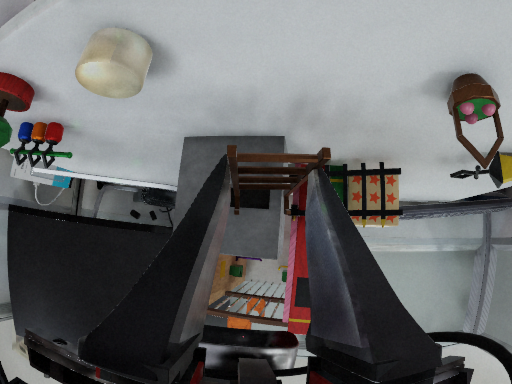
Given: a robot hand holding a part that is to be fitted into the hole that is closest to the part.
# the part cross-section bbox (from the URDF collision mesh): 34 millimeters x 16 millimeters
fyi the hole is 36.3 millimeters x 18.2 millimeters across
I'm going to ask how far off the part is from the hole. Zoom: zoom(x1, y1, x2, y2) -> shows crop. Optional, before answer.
zoom(130, 80, 380, 330)
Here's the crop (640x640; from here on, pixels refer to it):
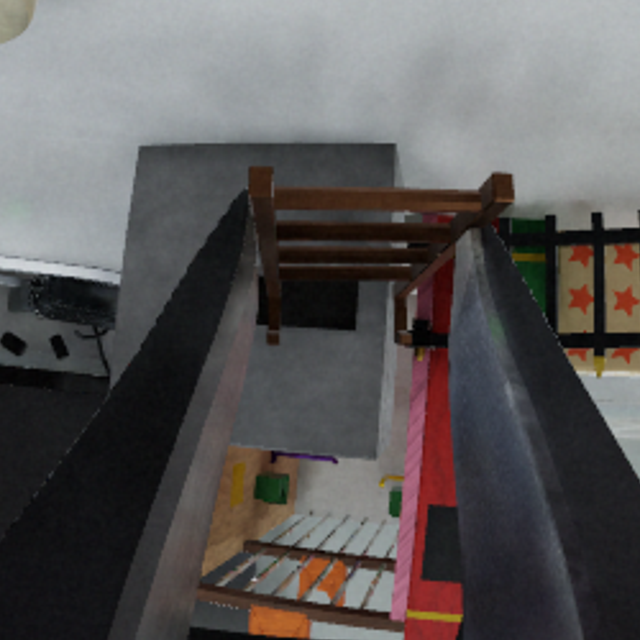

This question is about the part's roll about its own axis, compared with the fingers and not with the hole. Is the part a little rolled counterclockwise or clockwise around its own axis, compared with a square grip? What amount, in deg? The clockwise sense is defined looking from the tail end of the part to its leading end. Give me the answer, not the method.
5.0 deg counterclockwise

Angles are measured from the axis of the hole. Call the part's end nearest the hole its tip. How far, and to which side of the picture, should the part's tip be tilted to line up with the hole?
13.1° to the right

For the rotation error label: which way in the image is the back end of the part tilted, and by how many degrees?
Right, 13.1°

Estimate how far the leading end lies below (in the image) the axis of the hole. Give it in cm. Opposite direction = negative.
0.7

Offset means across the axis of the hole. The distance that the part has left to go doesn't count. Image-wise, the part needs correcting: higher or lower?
Higher

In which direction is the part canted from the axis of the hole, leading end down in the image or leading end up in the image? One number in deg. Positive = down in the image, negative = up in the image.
0.9

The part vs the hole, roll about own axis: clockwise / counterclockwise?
counterclockwise

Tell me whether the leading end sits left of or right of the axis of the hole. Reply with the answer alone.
right

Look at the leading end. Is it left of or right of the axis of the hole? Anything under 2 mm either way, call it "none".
right

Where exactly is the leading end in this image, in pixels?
(337,314)

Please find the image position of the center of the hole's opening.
(291,293)

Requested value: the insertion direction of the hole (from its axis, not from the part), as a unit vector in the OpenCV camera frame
[0.18, 0.16, 0.97]

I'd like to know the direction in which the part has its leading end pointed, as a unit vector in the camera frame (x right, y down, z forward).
[-0.05, 0.17, 0.98]

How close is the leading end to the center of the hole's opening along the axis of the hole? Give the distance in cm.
Unclear at this size: roughly 0.1 to 1.9 cm. A closer look would settle it.

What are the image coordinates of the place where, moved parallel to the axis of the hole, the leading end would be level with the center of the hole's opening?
(343,319)

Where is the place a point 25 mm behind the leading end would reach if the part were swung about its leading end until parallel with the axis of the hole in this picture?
(318,300)
